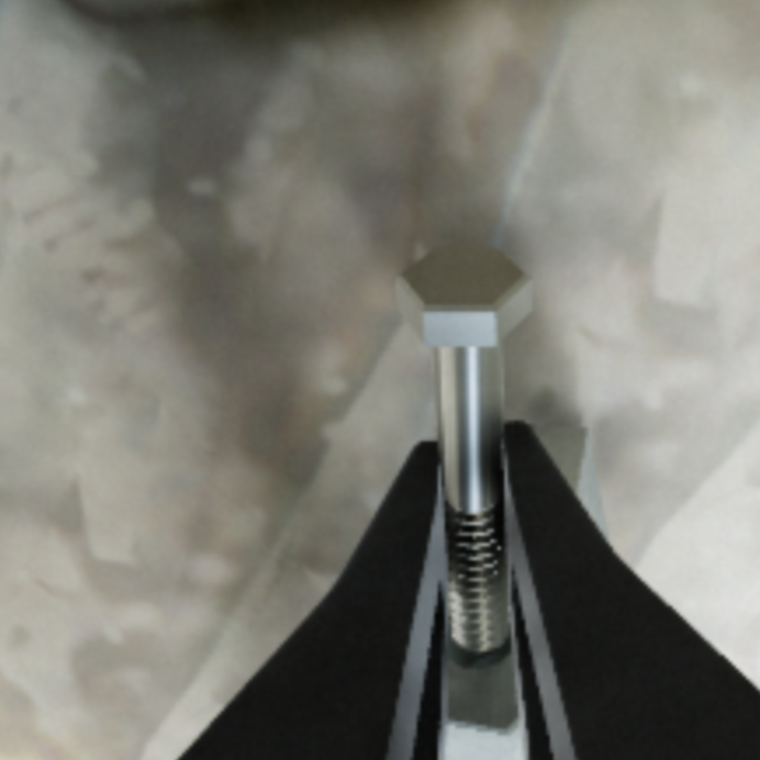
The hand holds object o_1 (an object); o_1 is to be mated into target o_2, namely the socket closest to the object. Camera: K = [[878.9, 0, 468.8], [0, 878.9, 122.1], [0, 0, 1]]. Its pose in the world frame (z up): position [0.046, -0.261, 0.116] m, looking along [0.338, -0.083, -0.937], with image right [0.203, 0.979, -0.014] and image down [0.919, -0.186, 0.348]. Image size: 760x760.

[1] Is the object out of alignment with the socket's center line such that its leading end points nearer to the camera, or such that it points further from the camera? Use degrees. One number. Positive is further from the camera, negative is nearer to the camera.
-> 4

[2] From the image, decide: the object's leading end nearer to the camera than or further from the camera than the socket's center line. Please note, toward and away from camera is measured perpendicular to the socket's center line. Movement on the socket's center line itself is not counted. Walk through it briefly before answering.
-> Leading end at (480, 628), socket at (481, 632)
Gap along the axis ≈ 3.0 mm
Pushed straight in, it lands at (484, 645)
Its miss has a component of 13.5 px nearer to the camera
Scale that way ≈ 6.53 px/mm
Offset = 13.5 / 6.53 = 2.1 mm
Answer: Nearer

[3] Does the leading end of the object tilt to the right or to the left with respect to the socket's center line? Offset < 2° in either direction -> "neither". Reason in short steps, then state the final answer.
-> Leading end at (480, 628)
50 mm back along its center line: (464, 306)
If it were straight, that would be at (391, 306)
The difference has a component of 68.8 px to the right
At about 9.05 px/mm, that's 68.8 / 9.05 = 7.6 mm
Its back end leans asin(7.6 / 50) = 9° that way, so its leading end points to the left
Answer: Left

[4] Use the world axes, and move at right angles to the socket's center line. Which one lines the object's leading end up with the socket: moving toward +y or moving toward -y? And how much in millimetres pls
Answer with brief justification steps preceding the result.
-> Move to the right ≈ 0.0 mm, along [0.00, 0.97, -0.23]
Move further from the camera ≈ 2.1 mm, along [0.00, -0.23, -0.97]
y: 0.0 × 0.97 + 2.1 × -0.23 = -0.5 mm
Answer: -y, 0.5 mm

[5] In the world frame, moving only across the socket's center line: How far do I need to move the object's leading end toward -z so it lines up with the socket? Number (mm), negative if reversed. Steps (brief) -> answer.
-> Move to the right ≈ 0.0 mm, along [0.00, 0.97, -0.23]
Move further from the camera ≈ 2.1 mm, along [0.00, -0.23, -0.97]
z: 0.0 × -0.23 + 2.1 × -0.97 = -2.0 mm
Answer: 2.0

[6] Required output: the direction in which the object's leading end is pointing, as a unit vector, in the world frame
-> [0.99, -0.16, -0.03]

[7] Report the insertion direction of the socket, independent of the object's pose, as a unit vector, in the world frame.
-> [1.00, 0.00, 0.00]

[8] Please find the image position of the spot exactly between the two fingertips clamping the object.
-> (472, 473)

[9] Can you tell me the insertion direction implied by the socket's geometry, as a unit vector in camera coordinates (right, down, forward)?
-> [0.20, 0.92, 0.34]

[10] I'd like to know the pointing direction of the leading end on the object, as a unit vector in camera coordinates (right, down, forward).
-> [0.04, 0.93, 0.37]

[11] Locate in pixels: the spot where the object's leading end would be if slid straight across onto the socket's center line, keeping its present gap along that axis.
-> (476, 616)

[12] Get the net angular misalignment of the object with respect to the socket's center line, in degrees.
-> 10°
